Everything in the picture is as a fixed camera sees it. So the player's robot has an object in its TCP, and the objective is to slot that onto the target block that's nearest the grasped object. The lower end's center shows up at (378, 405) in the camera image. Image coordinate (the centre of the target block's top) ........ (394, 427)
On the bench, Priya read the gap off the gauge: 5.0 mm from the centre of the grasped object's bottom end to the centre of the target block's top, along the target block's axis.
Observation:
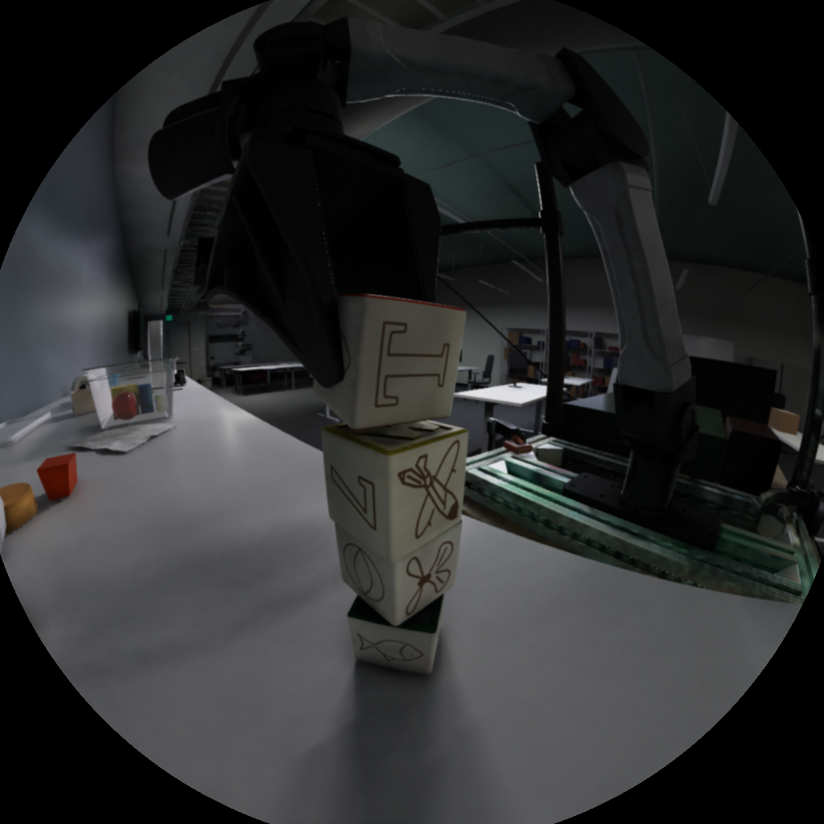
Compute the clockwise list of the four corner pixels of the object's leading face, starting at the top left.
(311, 394), (394, 388), (451, 418), (352, 433)

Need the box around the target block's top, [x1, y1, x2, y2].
[319, 411, 470, 454]

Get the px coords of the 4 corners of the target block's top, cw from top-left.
(319, 426), (397, 411), (470, 428), (388, 454)

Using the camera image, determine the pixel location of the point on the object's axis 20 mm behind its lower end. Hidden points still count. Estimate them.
(385, 336)

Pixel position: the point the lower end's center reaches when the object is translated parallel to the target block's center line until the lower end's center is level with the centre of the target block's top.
(378, 422)

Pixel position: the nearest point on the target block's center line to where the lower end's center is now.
(394, 409)

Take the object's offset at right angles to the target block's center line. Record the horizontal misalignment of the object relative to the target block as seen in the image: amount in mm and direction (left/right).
4 mm left

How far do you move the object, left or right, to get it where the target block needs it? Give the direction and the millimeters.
4 mm right

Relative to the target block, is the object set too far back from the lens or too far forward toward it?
Too far back from the lens, 6 mm.

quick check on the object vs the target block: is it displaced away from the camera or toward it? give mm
away from the camera, 6 mm

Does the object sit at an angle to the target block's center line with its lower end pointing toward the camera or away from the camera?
Away

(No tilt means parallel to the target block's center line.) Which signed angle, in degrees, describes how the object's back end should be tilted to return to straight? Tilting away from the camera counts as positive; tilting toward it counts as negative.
+8°

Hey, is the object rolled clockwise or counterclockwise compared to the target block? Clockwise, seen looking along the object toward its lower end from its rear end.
Clockwise

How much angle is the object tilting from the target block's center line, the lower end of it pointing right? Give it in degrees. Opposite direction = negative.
-5

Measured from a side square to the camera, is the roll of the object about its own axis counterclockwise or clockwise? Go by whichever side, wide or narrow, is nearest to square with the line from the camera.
Counterclockwise

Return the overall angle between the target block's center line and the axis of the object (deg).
9 deg
